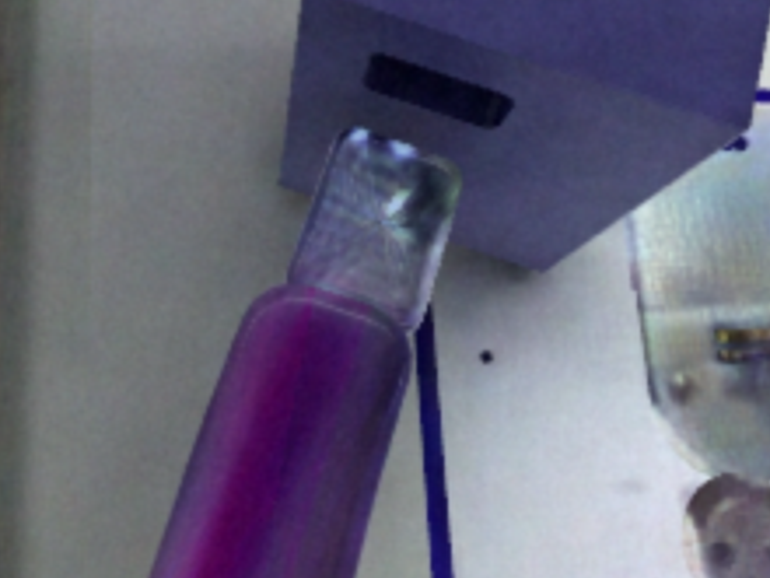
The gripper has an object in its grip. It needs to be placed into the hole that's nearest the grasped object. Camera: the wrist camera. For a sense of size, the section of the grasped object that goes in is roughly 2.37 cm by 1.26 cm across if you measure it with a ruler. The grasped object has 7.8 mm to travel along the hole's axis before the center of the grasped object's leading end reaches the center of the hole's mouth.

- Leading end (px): x=400, y=152
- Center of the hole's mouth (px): x=435, y=92
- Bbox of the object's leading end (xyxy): [338, 117, 466, 184]
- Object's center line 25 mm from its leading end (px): x=358, y=281
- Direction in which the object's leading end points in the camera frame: [0.29, -0.89, 0.35]
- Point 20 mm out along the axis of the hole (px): x=402, y=200
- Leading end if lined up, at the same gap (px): x=423, y=133
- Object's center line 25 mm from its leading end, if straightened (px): x=359, y=284
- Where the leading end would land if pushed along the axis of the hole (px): x=412, y=113
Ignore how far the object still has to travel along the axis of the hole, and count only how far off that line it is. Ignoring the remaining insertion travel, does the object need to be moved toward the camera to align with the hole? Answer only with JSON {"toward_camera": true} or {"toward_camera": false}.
{"toward_camera": true}
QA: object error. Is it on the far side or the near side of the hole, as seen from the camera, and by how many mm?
Far side, 10.6 mm
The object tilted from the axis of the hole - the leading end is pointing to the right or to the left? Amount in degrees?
1° right
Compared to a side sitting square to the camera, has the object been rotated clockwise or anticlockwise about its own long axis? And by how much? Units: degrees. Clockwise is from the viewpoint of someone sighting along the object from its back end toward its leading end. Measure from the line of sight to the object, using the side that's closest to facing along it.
4° clockwise
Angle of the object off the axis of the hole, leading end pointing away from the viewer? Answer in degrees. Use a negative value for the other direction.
+4
